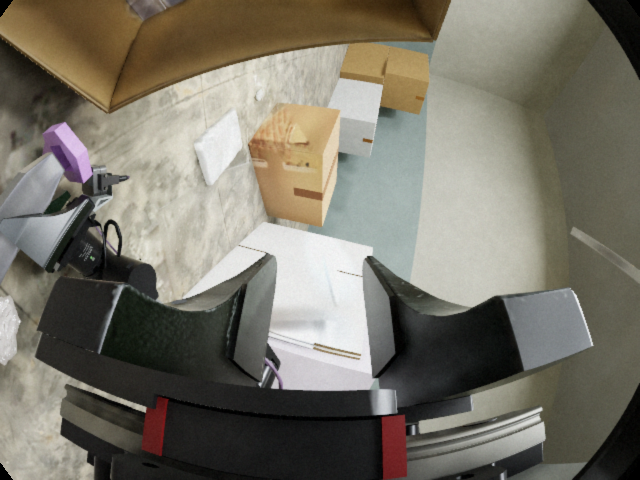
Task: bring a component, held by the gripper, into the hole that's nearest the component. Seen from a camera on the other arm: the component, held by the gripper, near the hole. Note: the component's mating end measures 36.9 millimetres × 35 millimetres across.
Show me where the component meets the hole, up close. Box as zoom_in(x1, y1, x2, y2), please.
zoom_in(0, 100, 130, 230)
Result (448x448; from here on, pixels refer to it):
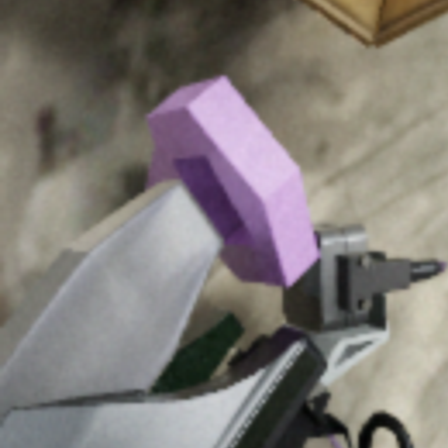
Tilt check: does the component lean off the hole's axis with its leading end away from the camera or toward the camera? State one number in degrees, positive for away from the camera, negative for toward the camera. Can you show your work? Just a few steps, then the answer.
If it were straight, the component would be seen about 73° from end-on
It's seen about 76° from end-on
Its rear end leans 76 - 73 = 3° away from the camera, so its leading end points toward the camera
So: -3
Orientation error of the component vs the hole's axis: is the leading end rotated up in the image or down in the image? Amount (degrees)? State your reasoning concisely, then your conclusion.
Leading end at (191, 211)
50 mm back along its center line: (103, 317)
If it were straight, that would be at (98, 310)
The difference has a component of 8.3 px down in the image
At about 2.67 px/mm, that's 8.3 / 2.67 = 3.1 mm
Its rear end leans asin(3.1 / 50) = 4° that way, so its leading end points up in the image
So: 4 degrees up
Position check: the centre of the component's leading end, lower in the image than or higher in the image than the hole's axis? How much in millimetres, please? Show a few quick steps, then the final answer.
Leading end at (191, 211), hole at (212, 202)
Gap along the axis ≈ 9.9 mm
Pushed straight in, it lands at (210, 194)
Its miss has a component of 8.2 px up in the image
Scale that way ≈ 2.5 px/mm
Offset = 8.2 / 2.5 = 3.3 mm
So: 3.3 mm higher
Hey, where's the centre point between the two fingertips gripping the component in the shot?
(4, 392)
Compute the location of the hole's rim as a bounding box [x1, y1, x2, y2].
[170, 155, 258, 246]
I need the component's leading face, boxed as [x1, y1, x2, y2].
[158, 178, 227, 243]
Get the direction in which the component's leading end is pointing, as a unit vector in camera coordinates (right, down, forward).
[0.28, -0.79, 0.54]
